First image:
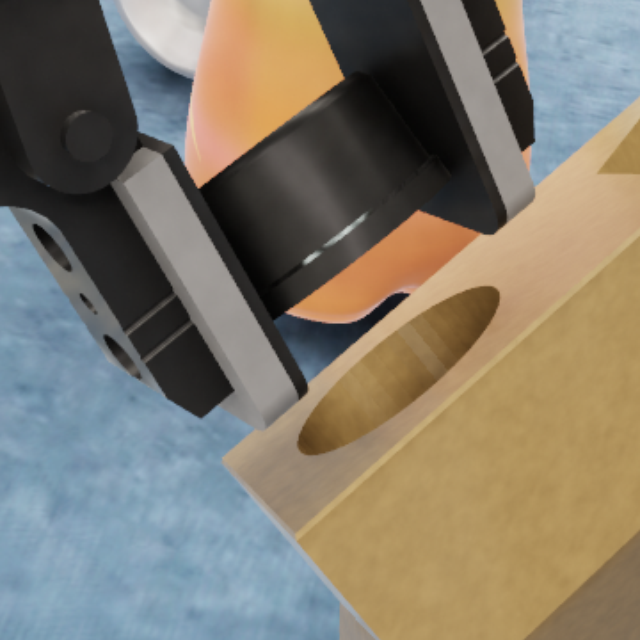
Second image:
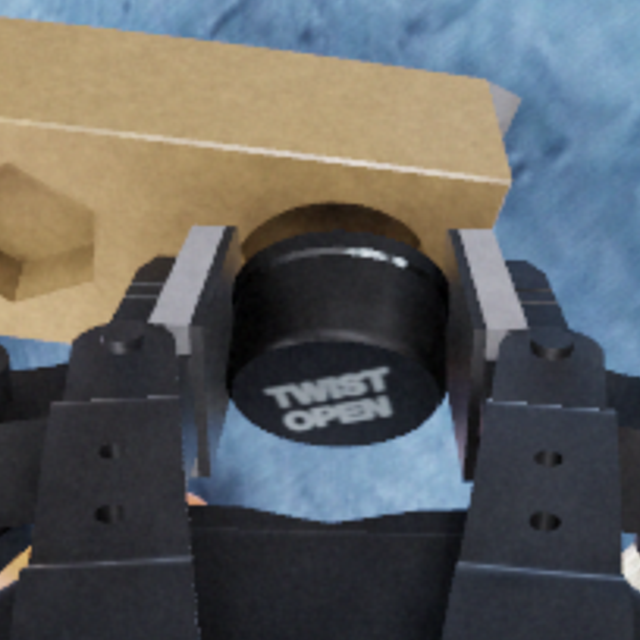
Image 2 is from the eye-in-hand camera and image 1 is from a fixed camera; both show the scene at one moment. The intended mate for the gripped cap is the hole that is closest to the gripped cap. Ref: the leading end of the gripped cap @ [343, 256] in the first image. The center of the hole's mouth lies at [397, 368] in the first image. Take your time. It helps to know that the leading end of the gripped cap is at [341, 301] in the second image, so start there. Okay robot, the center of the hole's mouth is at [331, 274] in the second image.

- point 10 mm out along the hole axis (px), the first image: [351, 310]
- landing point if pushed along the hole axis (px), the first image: [436, 372]
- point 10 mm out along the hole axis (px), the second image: [333, 318]
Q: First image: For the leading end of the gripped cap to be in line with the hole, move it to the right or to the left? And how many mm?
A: 3.5 mm left
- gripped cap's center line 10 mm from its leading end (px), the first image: [293, 191]
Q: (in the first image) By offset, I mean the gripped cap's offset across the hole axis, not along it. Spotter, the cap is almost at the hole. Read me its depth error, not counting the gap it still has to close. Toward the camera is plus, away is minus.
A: +13.3 mm
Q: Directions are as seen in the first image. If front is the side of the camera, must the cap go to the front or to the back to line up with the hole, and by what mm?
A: To the back, 13.3 mm.
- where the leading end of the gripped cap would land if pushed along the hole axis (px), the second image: [337, 215]
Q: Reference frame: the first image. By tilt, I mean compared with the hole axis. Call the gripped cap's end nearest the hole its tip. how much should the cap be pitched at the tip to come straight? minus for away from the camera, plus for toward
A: -7°
